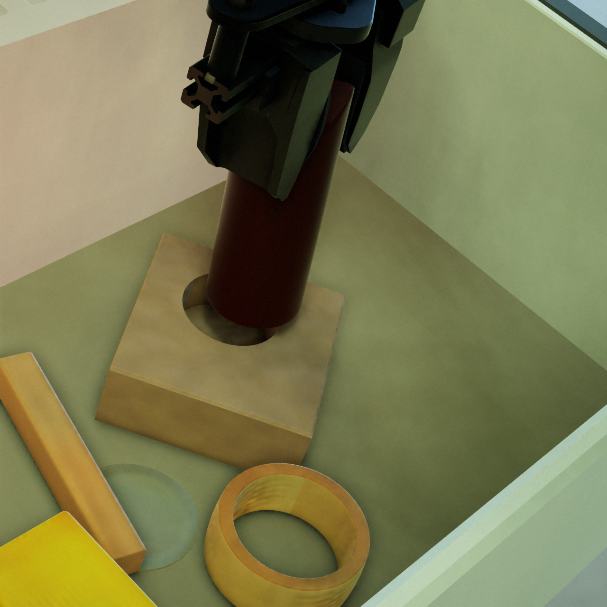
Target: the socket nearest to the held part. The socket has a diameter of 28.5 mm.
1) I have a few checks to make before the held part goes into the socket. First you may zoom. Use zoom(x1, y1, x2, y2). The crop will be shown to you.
zoom(130, 120, 380, 370)
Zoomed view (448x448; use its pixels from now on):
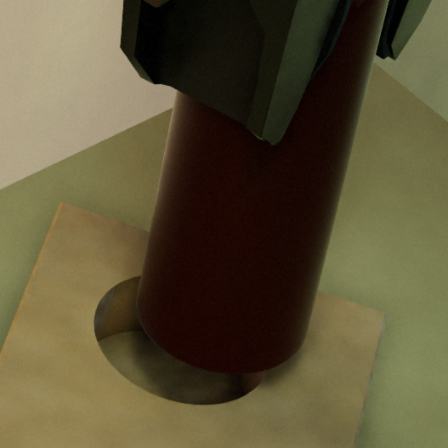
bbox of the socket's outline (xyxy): [94, 273, 269, 404]
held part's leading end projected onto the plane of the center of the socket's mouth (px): [212, 341]
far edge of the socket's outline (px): [203, 281]
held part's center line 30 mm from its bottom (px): [254, 166]
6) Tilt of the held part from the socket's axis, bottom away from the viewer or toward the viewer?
toward
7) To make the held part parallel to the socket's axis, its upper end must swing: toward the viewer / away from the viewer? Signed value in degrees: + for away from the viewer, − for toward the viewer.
-2
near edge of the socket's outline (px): [160, 397]
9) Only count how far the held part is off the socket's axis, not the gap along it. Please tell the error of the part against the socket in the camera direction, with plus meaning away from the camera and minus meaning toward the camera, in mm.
+1.5 mm
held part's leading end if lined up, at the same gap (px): [191, 313]
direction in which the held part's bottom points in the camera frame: [-0.18, 0.75, 0.64]
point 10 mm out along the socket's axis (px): [198, 293]
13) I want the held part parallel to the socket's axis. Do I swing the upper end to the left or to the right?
right
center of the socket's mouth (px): [182, 337]
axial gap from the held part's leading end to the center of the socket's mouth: 5.5 mm
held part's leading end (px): [221, 317]
